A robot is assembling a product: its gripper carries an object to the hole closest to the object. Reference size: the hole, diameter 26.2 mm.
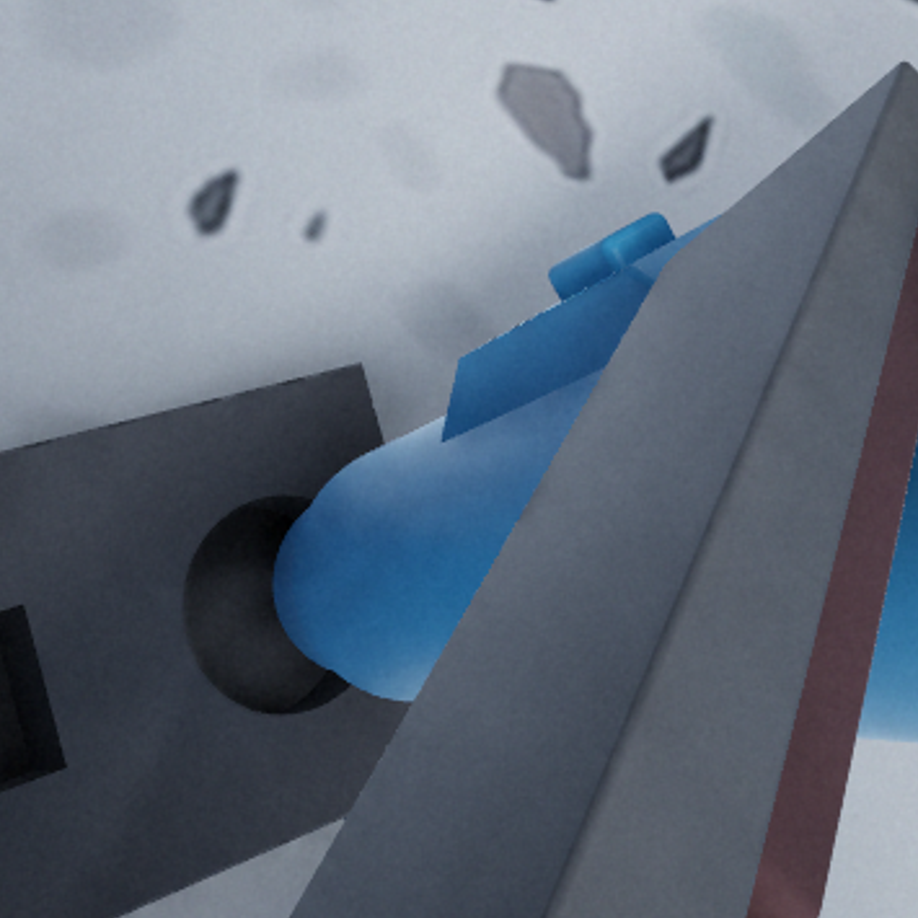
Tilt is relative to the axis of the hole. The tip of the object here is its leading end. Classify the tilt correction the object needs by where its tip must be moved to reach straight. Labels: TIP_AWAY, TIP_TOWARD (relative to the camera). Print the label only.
TIP_TOWARD
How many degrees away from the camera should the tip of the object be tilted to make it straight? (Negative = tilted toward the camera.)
-12°
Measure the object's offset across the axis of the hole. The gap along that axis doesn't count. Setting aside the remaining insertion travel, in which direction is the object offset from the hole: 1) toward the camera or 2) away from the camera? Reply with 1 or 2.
2
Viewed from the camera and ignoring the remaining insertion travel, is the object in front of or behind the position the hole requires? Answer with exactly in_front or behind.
behind
